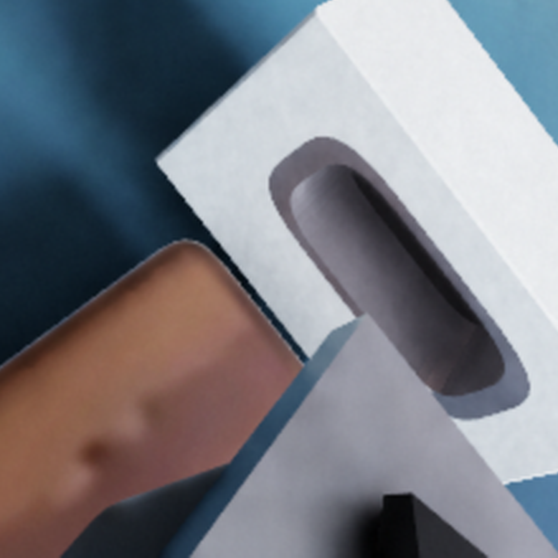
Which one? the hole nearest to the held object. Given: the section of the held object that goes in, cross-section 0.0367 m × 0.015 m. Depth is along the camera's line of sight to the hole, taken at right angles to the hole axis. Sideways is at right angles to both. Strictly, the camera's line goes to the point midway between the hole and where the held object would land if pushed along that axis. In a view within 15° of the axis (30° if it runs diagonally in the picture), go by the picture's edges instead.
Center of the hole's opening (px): [394, 284]
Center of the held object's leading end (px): [253, 319]
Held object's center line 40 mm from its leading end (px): [39, 534]
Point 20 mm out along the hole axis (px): [323, 377]
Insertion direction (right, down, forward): [0.48, -0.41, 0.77]
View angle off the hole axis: 43 deg
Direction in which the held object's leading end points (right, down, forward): [0.59, -0.51, 0.62]
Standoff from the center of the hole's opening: 3.2 mm
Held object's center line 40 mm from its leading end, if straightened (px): [56, 525]
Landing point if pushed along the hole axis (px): [265, 307]
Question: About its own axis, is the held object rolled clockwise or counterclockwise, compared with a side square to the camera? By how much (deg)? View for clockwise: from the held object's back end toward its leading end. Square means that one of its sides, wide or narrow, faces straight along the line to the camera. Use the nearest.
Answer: Clockwise, 12 deg
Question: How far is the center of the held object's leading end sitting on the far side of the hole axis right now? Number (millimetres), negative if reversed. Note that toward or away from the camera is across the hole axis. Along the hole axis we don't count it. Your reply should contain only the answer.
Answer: 22.5
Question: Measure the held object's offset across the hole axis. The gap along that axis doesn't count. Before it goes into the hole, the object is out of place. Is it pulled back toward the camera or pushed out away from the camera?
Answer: Pushed out
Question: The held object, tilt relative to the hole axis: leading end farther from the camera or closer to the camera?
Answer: Closer
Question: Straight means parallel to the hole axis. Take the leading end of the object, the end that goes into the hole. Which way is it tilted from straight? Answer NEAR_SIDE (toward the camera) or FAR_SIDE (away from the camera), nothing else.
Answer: NEAR_SIDE
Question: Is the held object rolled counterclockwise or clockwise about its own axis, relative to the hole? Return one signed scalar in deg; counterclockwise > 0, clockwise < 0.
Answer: -2
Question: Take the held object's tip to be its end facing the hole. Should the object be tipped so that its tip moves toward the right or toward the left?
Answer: Its tip should move toward the left.
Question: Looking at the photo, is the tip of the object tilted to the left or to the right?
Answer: To the right.
